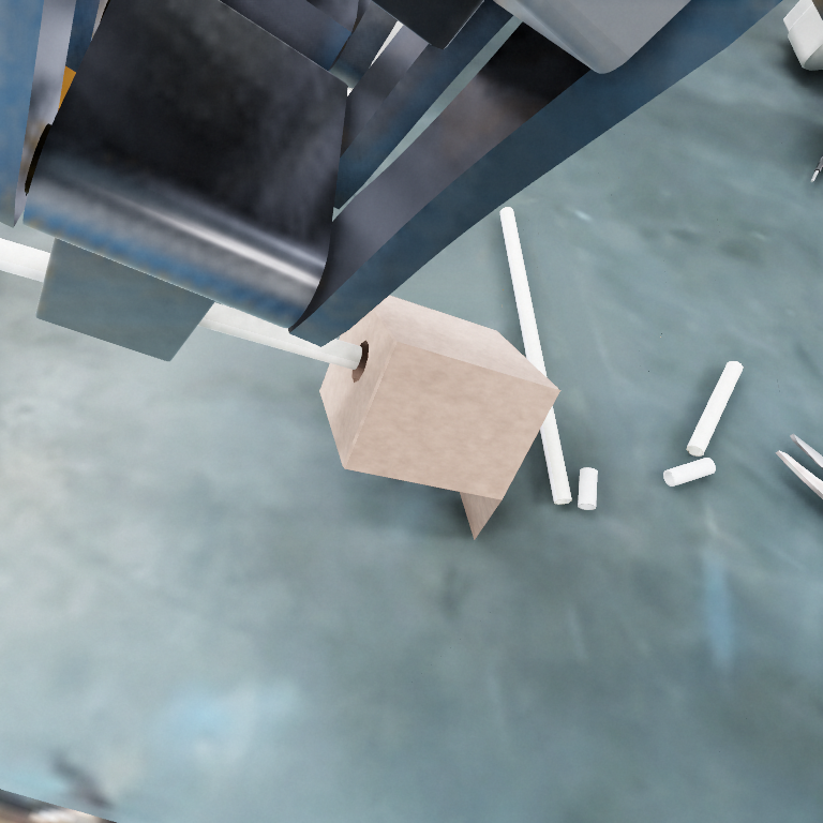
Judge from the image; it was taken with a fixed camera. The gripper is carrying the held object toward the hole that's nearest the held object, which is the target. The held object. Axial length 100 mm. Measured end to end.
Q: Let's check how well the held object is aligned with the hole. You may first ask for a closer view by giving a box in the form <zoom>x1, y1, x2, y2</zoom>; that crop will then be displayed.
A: <zoom>240, 290, 400, 450</zoom>
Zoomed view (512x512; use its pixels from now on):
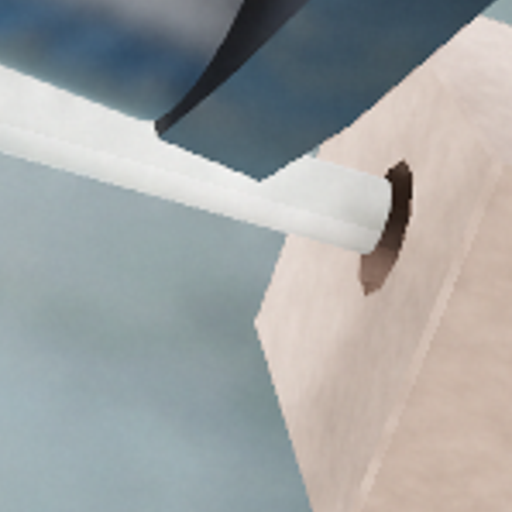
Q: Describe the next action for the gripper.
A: It's lined up and straight, so slide it straight in.
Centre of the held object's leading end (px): [376, 217]
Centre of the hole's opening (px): [385, 227]
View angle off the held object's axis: 73.4 degrees
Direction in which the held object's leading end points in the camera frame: [0.89, 0.24, 0.39]
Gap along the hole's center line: 0.8 mm
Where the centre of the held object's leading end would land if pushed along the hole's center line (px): [386, 220]
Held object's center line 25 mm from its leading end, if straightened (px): [10, 115]
